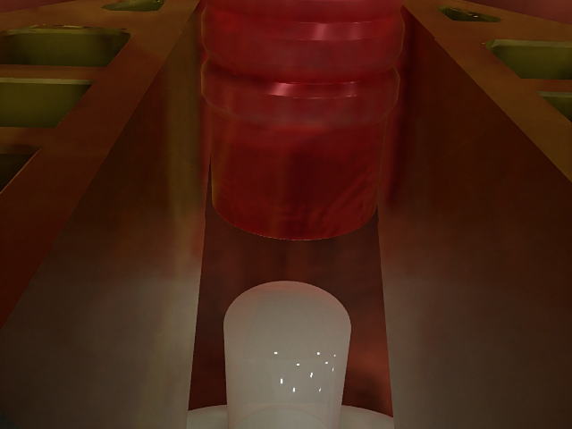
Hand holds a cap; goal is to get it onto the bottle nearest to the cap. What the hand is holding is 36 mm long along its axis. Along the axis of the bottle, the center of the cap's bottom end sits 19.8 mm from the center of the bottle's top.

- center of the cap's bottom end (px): (293, 202)
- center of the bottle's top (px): (287, 322)
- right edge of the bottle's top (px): (351, 325)
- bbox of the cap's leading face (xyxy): [212, 169, 375, 244]
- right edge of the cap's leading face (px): (375, 206)
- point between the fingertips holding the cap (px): (295, 32)
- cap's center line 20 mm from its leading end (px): (301, 42)
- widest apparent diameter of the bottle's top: 129 px
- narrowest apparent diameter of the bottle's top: 93 px
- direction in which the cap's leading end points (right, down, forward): [-0.04, 0.88, 0.47]
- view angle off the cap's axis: 63.2°
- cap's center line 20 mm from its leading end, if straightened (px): (301, 48)
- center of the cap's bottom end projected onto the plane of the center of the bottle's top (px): (288, 313)
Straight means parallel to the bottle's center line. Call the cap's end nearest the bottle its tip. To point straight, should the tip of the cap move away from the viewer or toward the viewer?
away
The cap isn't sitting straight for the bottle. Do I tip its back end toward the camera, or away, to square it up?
Toward
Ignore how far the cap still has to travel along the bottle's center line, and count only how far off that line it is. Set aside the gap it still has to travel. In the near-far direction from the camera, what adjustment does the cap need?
Move it nearer the camera.
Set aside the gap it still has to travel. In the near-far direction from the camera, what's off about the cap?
It's too far from the camera.
